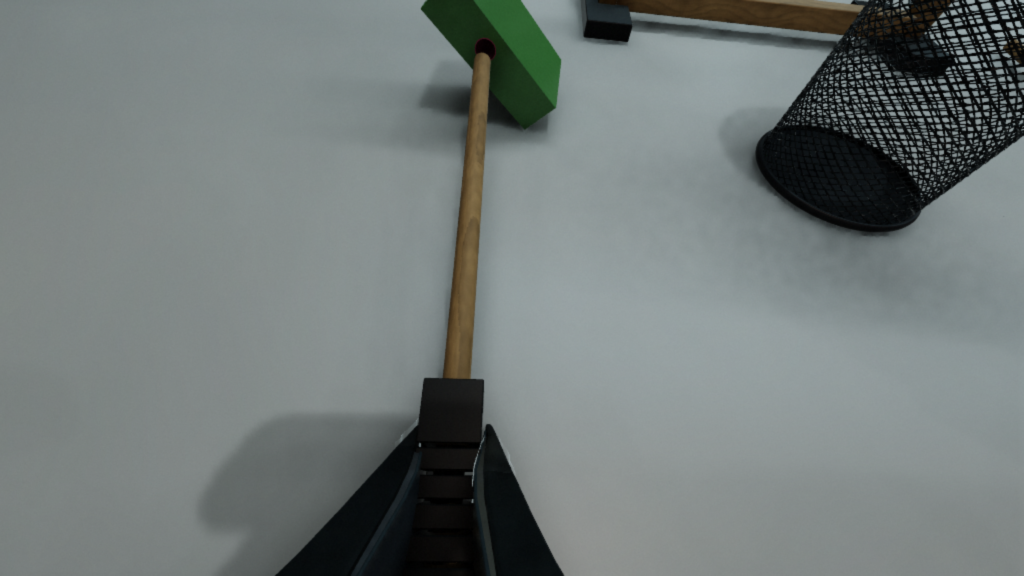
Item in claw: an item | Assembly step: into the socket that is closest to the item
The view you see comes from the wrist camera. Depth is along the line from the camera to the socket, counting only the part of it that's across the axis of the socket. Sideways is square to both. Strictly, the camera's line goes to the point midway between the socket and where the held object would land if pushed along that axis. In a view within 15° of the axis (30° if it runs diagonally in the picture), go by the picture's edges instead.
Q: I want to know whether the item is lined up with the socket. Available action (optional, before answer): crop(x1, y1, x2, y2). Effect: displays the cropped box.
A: crop(440, 10, 540, 110)
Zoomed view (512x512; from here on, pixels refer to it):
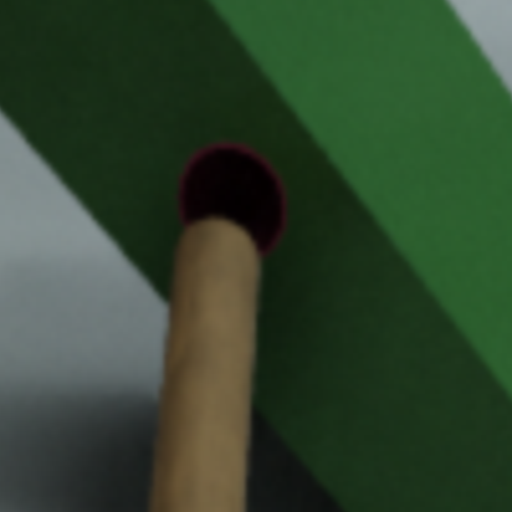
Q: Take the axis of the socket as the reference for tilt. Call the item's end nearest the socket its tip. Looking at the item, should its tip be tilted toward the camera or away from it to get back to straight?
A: away
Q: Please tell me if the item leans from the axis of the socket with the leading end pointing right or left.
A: Left
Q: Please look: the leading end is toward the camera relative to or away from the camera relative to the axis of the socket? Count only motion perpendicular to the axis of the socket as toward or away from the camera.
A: Away
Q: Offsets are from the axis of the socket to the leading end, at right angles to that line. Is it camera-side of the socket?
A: No.
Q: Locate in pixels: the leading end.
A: x=217, y=254
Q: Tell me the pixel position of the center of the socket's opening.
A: x=232, y=204
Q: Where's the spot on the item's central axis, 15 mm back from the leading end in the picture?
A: x=209, y=353
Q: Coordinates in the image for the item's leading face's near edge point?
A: x=231, y=214
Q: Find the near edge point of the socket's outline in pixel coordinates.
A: x=249, y=154
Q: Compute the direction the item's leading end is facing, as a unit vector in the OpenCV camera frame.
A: [0.01, -0.89, 0.46]
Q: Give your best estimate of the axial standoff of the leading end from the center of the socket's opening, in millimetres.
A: 4 mm
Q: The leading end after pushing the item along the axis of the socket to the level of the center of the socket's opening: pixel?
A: x=223, y=236
